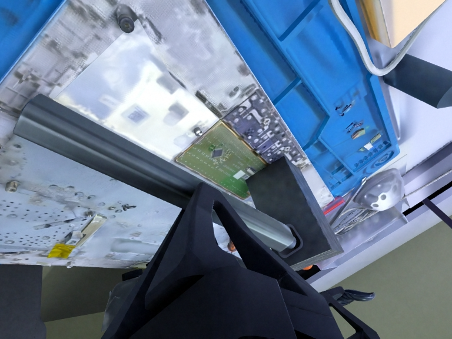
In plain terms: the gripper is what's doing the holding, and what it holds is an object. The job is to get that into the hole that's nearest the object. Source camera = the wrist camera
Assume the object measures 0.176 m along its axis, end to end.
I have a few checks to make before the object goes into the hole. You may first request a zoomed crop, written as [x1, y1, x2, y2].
[230, 190, 330, 290]
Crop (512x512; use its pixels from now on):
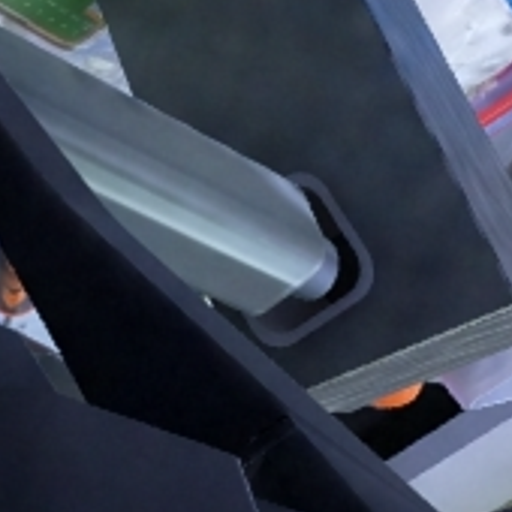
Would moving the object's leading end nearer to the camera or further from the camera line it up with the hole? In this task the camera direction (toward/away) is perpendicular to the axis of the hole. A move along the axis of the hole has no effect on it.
further
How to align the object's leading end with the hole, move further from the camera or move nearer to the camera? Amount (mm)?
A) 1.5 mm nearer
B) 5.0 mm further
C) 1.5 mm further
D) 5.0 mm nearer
B
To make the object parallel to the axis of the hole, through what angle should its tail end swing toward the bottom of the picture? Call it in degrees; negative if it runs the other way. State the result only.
+9.9
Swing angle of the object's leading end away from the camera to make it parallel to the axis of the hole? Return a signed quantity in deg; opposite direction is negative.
+17.6
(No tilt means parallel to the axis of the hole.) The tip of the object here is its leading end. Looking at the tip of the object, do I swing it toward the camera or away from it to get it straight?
Away
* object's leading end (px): [312, 267]
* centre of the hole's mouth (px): [288, 258]
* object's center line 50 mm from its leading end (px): [74, 151]
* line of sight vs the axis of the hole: 22.6°
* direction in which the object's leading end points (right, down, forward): [0.75, 0.45, 0.49]
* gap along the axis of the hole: 2.8 mm
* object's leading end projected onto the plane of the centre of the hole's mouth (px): [319, 269]
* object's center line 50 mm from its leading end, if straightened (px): [153, 236]
